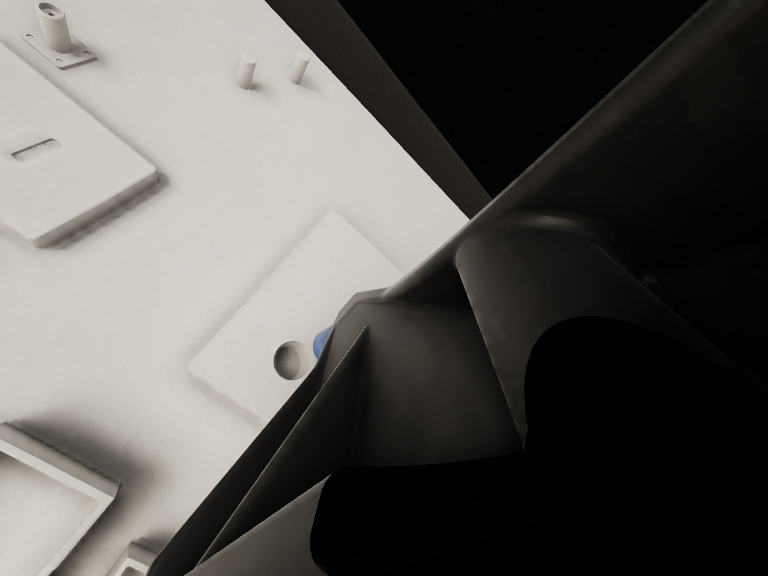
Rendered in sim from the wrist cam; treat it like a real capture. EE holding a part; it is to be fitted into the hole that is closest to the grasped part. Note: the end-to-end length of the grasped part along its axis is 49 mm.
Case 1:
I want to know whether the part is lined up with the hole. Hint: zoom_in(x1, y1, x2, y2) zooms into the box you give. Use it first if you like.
zoom_in(210, 250, 370, 410)
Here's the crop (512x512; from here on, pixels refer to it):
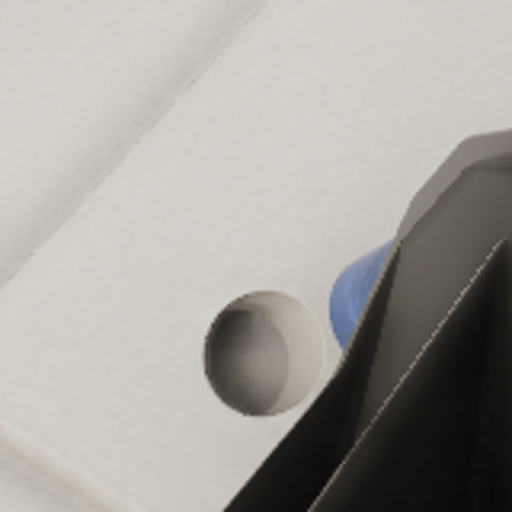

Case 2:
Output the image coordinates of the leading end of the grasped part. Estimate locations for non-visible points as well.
[382, 313]

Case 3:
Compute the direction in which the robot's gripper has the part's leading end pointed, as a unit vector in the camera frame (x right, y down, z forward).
[-0.54, 0.33, 0.77]

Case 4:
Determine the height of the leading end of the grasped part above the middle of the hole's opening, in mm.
13.6 mm

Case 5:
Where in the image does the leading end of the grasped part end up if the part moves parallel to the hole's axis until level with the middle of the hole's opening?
[343, 329]

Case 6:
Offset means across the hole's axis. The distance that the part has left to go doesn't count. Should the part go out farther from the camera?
No

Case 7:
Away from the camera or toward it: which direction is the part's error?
Away from the camera.
